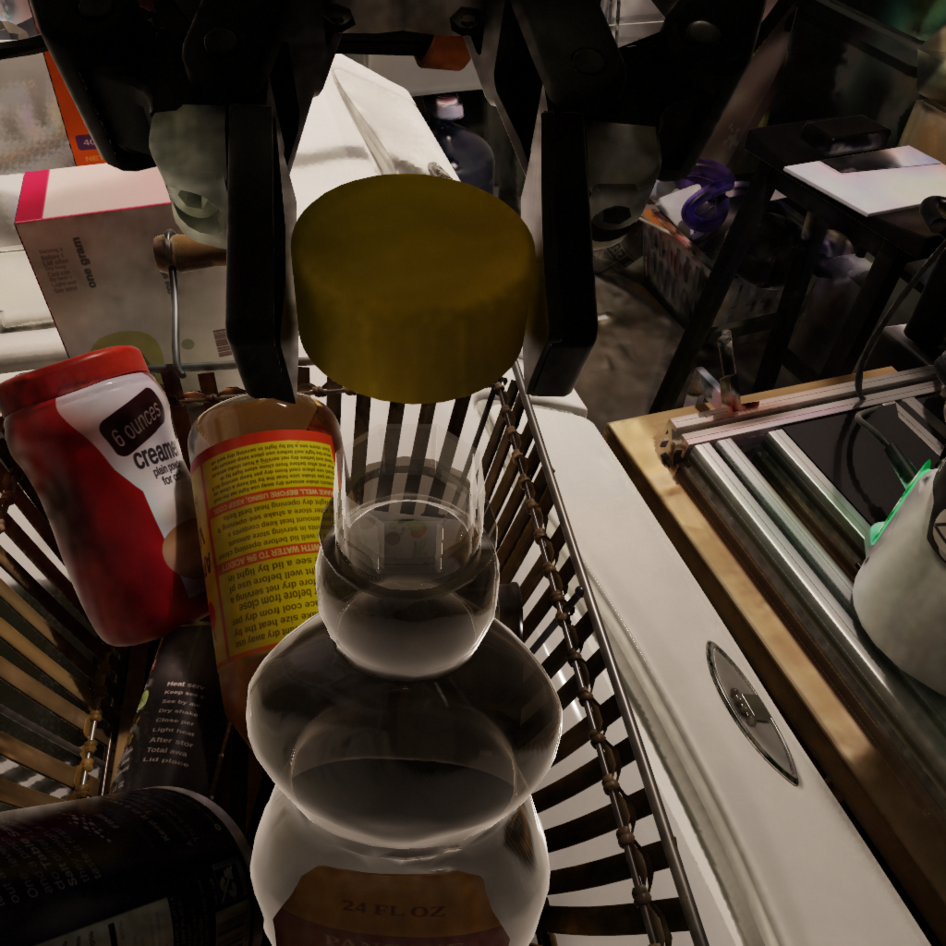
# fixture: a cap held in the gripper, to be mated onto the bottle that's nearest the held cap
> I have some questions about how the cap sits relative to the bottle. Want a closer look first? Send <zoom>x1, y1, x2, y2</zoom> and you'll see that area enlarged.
<zoom>150, 140, 680, 670</zoom>
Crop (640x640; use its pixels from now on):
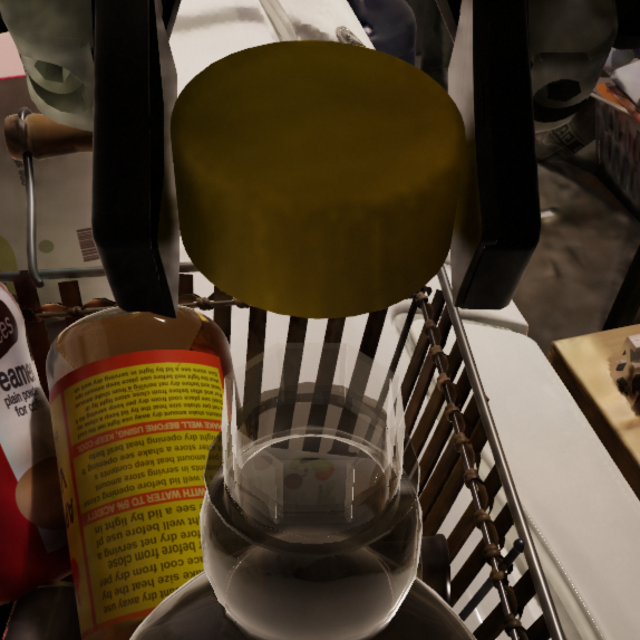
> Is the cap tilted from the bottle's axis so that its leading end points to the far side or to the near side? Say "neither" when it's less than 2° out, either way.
far side
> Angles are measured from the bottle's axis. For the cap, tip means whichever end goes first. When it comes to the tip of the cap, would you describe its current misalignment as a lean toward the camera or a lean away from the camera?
Away
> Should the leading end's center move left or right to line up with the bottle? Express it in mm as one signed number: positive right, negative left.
-0.4
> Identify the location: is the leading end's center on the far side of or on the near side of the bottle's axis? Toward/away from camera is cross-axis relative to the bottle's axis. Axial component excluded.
near side
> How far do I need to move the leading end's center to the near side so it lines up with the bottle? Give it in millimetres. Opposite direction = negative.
-1.6
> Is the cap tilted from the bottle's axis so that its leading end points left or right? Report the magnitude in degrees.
left, 1°
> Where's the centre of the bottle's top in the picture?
x=313, y=400
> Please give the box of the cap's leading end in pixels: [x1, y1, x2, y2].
[180, 142, 451, 320]
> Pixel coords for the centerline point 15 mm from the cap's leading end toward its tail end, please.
x=319, y=122
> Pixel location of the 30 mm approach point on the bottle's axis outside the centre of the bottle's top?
x=314, y=234
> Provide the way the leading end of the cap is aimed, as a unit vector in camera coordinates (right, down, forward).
[-0.07, 0.64, 0.76]
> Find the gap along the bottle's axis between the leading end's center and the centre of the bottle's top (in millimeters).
32.8 mm
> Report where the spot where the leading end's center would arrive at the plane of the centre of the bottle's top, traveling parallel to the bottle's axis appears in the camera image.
x=316, y=407
